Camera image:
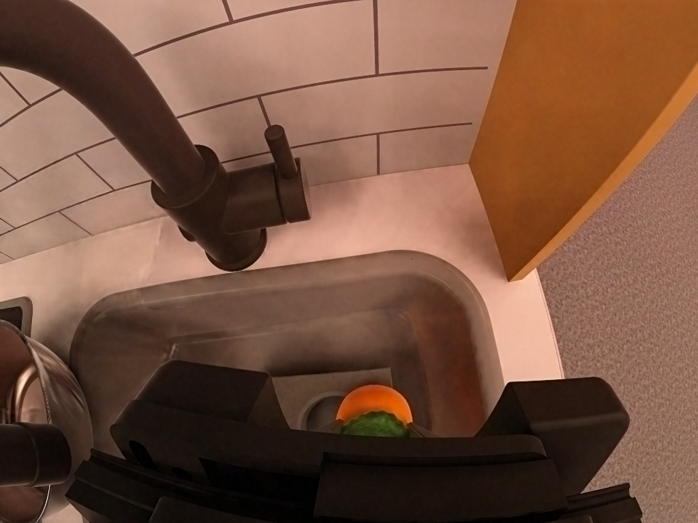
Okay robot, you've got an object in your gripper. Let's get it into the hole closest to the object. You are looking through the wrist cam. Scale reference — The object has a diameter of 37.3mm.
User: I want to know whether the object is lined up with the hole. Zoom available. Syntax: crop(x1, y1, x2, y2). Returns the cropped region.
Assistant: crop(270, 300, 490, 520)
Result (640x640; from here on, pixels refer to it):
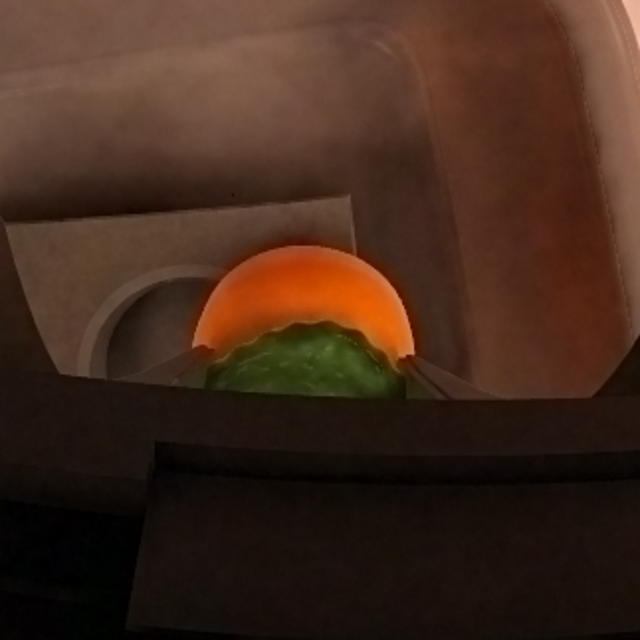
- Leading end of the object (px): [304, 341]
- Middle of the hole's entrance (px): [190, 377]
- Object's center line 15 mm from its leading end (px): [302, 369]
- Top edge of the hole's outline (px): [191, 276]
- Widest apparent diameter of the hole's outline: 206 px
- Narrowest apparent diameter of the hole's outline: 197 px
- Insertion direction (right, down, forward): [0.07, 0.36, 0.93]
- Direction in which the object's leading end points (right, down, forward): [0.09, 0.12, 0.99]

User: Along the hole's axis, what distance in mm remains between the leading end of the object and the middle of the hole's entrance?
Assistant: Hard to tell when looking along the axis: probably 0 to 16 mm. A look from the side would help.
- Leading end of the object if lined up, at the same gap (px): [186, 380]
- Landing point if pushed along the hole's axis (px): [304, 339]

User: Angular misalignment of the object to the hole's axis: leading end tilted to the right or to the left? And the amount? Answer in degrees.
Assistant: Right, 1 degree

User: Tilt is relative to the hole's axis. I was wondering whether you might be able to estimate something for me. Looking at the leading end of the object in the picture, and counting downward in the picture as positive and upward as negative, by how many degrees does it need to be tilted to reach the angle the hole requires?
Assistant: +14°

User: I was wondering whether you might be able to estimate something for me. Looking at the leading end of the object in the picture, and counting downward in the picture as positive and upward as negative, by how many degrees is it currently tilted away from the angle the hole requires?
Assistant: -14°

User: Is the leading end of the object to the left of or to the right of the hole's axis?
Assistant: Right

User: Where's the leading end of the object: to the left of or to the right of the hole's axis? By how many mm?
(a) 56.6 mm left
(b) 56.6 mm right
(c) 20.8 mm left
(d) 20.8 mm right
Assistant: d

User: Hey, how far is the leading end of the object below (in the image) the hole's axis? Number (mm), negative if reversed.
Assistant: -7.2

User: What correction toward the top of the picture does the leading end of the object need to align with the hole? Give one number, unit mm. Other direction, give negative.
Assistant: -7.2
